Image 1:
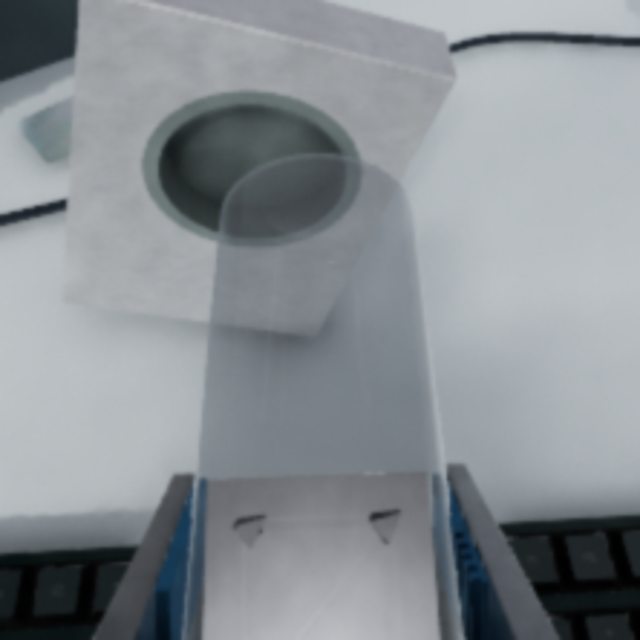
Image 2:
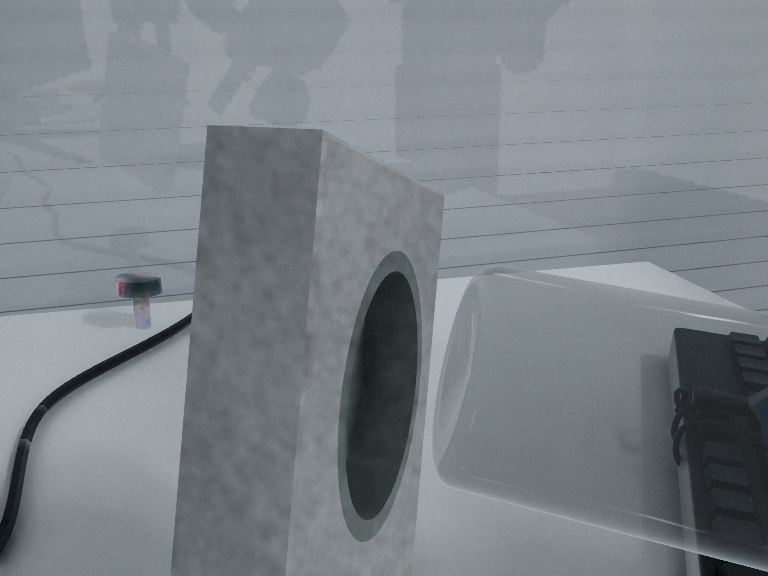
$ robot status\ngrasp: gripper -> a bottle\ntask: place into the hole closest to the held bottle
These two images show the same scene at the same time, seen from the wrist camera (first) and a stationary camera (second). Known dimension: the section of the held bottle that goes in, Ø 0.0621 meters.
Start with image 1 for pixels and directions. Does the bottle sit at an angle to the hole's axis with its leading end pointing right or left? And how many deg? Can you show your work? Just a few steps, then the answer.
Leading end at [317, 208]
50 mm back along its center line: [319, 349]
If it were straight, that would be at [321, 340]
The difference has a component of 1.8 px left
At about 3.54 px/mm, that's 1.8 / 3.54 = 0.5 mm
Its back end leans asin(0.5 / 50) = 1° that way, so its leading end points right
=> Right, 1 degree
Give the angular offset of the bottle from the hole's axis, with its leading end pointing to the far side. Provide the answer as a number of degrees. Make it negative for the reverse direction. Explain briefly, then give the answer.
If it were straight, the bottle would be seen about 48° from end-on
It's seen about 53° from end-on
Its back end leans 53 - 48 = 5° to the far side, so its leading end points to the near side
=> -5
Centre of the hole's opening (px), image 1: [253, 178]
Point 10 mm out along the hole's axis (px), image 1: [252, 199]
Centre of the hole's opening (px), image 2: [386, 394]
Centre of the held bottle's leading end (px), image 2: [456, 371]
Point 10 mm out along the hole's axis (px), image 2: [423, 398]
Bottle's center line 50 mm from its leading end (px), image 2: [642, 412]
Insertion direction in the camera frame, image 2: [-0.96, -0.09, 0.28]
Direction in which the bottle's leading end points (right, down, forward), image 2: [-0.95, -0.19, 0.26]
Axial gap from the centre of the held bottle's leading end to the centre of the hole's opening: 14.0 mm
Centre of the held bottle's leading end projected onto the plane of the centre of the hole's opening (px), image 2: [408, 365]
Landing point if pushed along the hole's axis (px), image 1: [316, 178]
